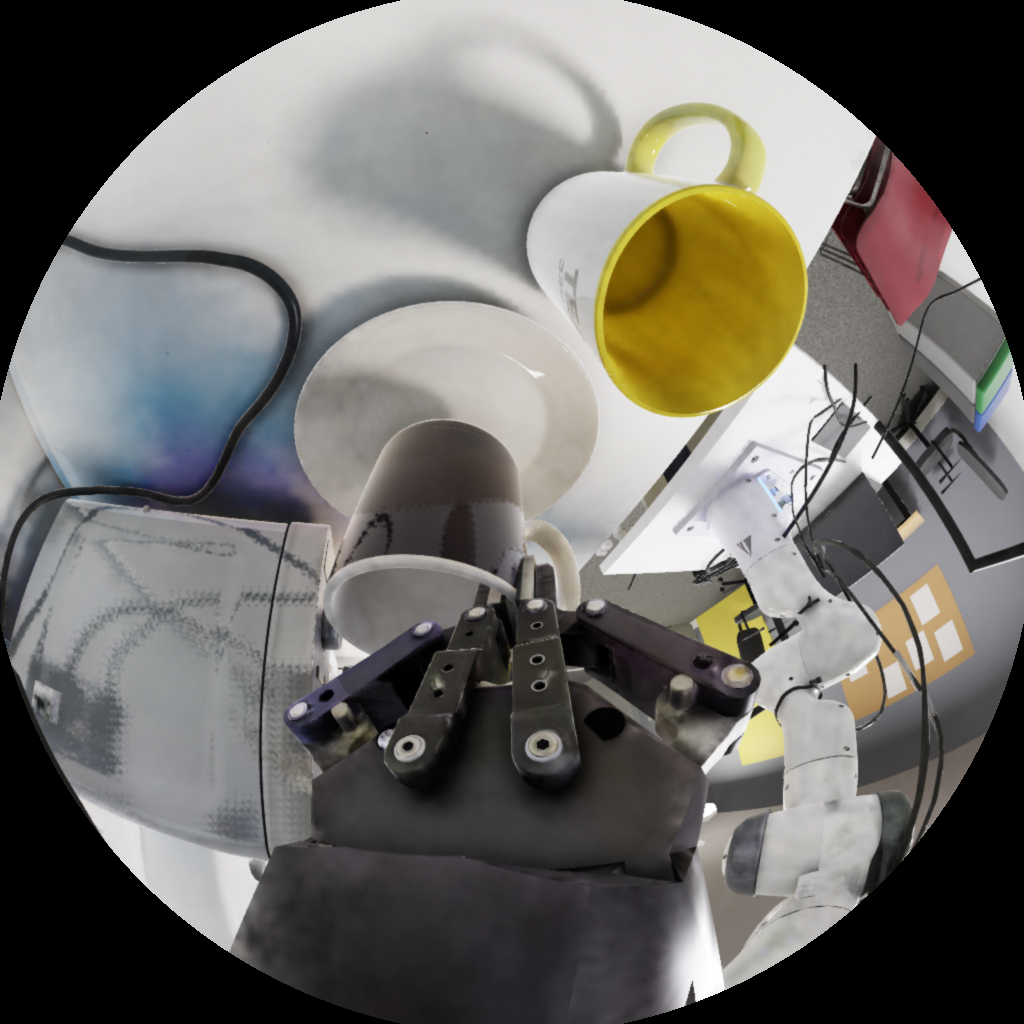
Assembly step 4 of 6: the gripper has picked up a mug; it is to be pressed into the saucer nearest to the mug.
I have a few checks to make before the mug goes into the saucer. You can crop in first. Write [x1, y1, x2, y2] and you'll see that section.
[180, 140, 700, 660]
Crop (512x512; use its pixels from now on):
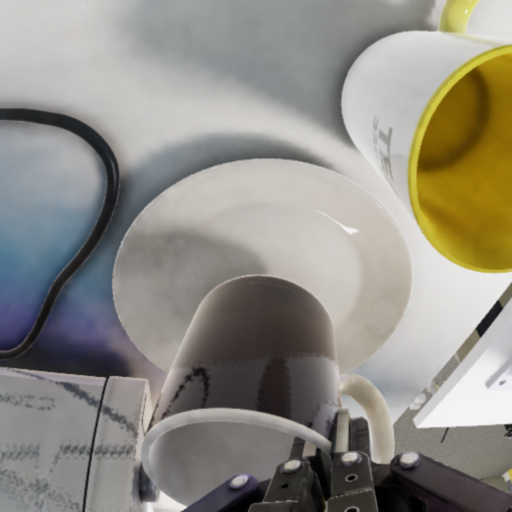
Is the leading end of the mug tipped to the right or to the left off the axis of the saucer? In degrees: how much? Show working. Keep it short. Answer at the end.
Leading end at [263, 335]
50 mm back along its center line: [253, 394]
If it were straight, that would be at [267, 404]
The difference has a component of 13.3 px to the left
At about 1.93 px/mm, that's 13.3 / 1.93 = 6.9 mm
Its rear end leans asin(6.9 / 50) = 8° that way, so its leading end points to the right
Answer: Right, 8°
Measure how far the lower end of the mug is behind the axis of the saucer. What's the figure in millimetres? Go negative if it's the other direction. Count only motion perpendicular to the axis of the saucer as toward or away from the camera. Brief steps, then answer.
Leading end at [263, 335], saucer at [264, 309]
Gap along the axis ≈ 11.9 mm
Pushed straight in, it lands at [262, 321]
Its miss has a component of 12.2 px away from the viewer
Scale that way ≈ 1.16 px/mm
Offset = 12.2 / 1.16 = 10.5 mm
Answer: 10.5
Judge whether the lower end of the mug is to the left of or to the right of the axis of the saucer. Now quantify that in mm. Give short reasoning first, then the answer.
Leading end at [263, 335], saucer at [264, 309]
Gap along the axis ≈ 11.9 mm
Pushed straight in, it lands at [262, 321]
Its miss has a component of 2.4 px to the left
Scale that way ≈ 1.6 px/mm
Offset = 2.4 / 1.6 = 1.5 mm
Answer: Left, 1.5 mm
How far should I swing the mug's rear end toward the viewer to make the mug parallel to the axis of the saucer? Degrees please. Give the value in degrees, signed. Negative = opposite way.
-10
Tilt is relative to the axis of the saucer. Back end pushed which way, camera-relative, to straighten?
Away from the camera.
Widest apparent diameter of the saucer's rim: 294 px
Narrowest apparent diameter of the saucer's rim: 228 px
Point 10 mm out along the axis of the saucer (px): [265, 320]
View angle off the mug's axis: 37°
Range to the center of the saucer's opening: 22.0 cm
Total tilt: 13°
